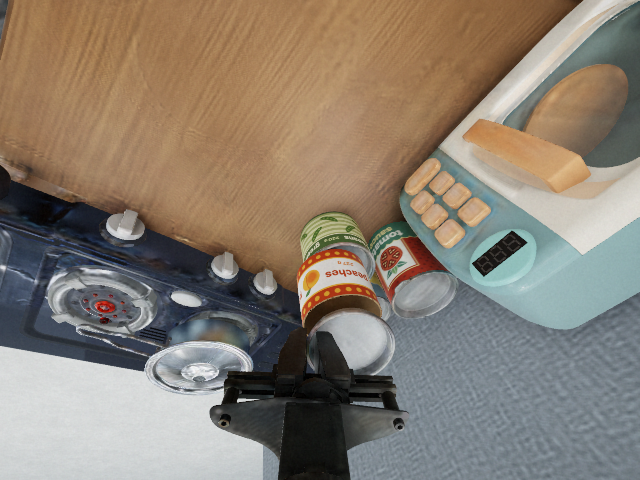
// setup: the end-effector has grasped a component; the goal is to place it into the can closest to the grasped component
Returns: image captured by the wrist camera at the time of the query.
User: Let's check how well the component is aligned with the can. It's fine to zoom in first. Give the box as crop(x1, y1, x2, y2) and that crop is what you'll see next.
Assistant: crop(250, 240, 420, 410)
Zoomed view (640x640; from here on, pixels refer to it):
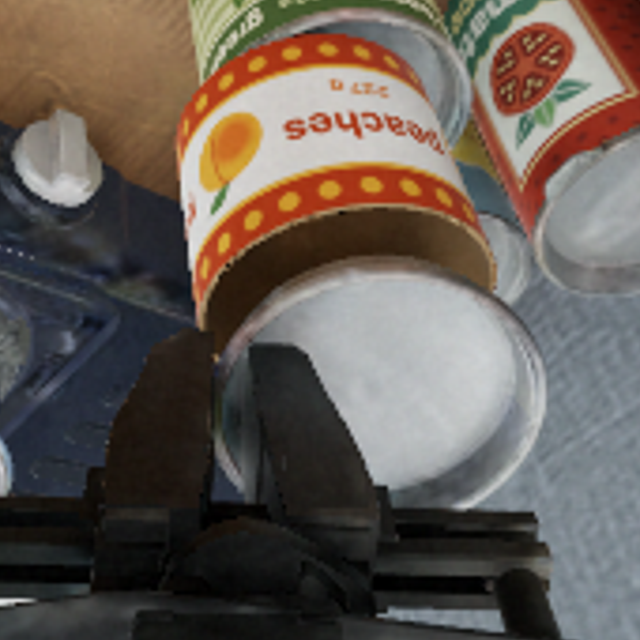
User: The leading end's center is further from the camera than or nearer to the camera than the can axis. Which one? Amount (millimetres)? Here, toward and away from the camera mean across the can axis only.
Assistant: 0.6 mm further
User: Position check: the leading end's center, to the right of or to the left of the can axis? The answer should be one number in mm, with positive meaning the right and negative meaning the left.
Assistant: 0.6
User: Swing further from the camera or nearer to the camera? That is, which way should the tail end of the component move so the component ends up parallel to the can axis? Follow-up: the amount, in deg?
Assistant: 16 degrees further
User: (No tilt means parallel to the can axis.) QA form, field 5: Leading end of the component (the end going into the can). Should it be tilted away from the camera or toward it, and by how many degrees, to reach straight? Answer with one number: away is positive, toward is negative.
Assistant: -16°
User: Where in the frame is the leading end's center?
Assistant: x=371, y=377
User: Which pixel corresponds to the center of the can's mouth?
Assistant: x=349, y=304
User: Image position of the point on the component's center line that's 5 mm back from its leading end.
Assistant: x=375, y=395
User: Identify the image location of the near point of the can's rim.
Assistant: x=324, y=211
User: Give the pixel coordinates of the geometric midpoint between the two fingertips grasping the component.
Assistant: x=227, y=385
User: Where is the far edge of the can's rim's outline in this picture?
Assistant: x=369, y=382
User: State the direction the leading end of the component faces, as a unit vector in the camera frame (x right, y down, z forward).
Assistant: [-0.06, -0.38, 0.92]
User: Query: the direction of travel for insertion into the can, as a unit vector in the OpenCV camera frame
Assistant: [-0.15, -0.60, 0.78]
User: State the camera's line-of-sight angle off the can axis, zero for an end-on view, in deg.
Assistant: 55
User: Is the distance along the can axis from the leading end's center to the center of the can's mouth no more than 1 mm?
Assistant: no
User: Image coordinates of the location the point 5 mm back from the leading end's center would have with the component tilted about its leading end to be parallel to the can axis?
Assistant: x=377, y=400
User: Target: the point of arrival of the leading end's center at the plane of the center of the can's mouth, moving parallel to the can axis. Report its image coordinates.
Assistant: x=352, y=305
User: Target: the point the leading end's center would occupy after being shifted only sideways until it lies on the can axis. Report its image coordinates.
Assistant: x=368, y=376
